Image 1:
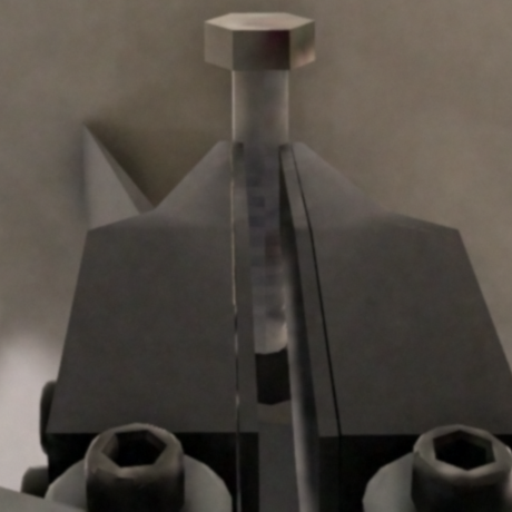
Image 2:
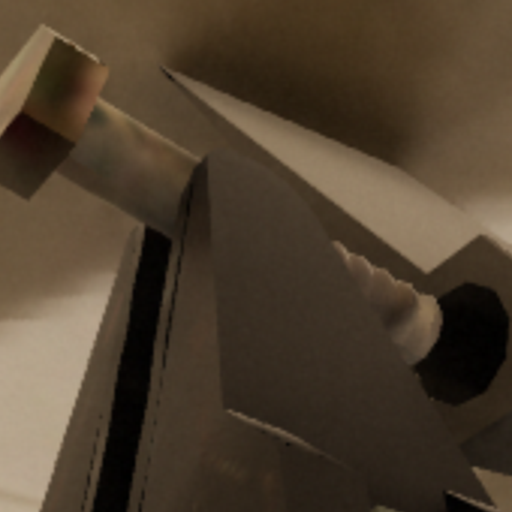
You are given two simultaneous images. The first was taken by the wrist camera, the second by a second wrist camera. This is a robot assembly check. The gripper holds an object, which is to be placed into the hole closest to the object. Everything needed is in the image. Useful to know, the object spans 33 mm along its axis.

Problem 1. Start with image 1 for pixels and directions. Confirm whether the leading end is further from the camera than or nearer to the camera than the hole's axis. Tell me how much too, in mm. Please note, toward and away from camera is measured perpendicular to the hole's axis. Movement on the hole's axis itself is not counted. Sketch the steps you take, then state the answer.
Image 1: leading end at (262, 343), hole at (264, 374)
Image 2: leading end at (419, 335), hole at (461, 343)
Let g be the gap along the axis, d the offset away from image 1's camera, and s the offset to the right in image 1
s ≈ -0.3 mm
In image 1 it looks 2.9 mm out along the axis: 0.77 g + 0.64 d = 2.9
In image 2 it looks 0.4 mm across the axis (down is positive): -0.69 d - 0.73 s = 0.4
Solving: g = 4.0 mm, d = -0.3 mm
So: 0.3 mm nearer

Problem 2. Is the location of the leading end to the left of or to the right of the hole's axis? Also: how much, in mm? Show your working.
Leading end at (262, 343), hole at (264, 374)
Gap along the axis ≈ 4.0 mm
Pushed straight in, it lands at (261, 375)
Its miss has a component of 3.0 px to the left
Scale that way ≈ 9.69 px/mm
Offset = 3.0 / 9.69 = 0.3 mm
So: 0.3 mm left

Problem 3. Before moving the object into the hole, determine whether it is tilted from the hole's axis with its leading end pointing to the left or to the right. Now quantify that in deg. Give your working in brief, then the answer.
Leading end at (262, 343)
30 mm back along its center line: (259, 55)
If it were straight, that would be at (265, 83)
The difference has a component of 6.4 px to the left
At about 10.35 px/mm, that's 6.4 / 10.35 = 0.6 mm
Its rear end leans asin(0.6 / 30) = 1° that way, so its leading end points to the right
So: 1° right

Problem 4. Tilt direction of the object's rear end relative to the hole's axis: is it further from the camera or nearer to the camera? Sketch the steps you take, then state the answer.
If it were straight, the object would be seen about 52° from end-on
It's seen about 67° from end-on
Its rear end leans 67 - 52 = 15° further from the camera, so its leading end points nearer to the camera
So: Further
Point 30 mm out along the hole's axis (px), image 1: (268, 119)
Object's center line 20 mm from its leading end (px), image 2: (184, 199)
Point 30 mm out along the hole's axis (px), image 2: (113, 222)
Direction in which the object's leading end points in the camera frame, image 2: [0.81, 0.52, 0.27]
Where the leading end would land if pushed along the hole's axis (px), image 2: (459, 348)

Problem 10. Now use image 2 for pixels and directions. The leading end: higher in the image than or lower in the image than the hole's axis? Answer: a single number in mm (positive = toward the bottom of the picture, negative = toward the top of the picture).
0.4
